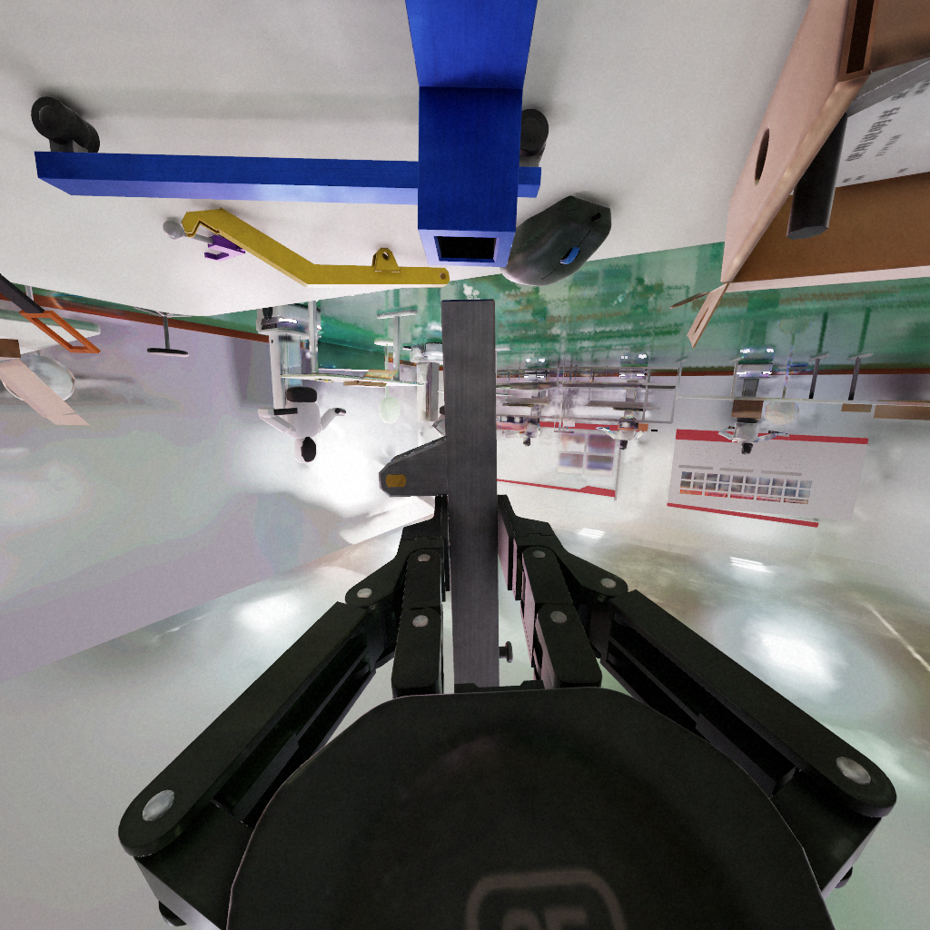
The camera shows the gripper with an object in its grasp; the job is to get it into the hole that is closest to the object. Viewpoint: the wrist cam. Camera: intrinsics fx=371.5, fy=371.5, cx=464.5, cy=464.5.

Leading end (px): (466, 305)
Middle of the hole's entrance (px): (467, 250)
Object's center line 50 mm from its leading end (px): (469, 433)
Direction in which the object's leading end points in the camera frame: [-0.03, -0.98, -0.17]
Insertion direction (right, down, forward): [0.03, -0.99, -0.16]
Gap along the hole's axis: 18 mm
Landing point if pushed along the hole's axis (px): (468, 257)
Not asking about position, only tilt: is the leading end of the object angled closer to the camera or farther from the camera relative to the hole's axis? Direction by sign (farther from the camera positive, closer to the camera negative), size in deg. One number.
0
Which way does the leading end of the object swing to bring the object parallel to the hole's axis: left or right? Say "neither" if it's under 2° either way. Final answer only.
Right
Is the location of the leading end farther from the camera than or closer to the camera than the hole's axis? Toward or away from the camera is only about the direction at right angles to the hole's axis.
Farther
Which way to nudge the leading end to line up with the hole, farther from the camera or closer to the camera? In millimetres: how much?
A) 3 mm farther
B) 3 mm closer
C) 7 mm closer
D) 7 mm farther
C
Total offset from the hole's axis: 7 mm
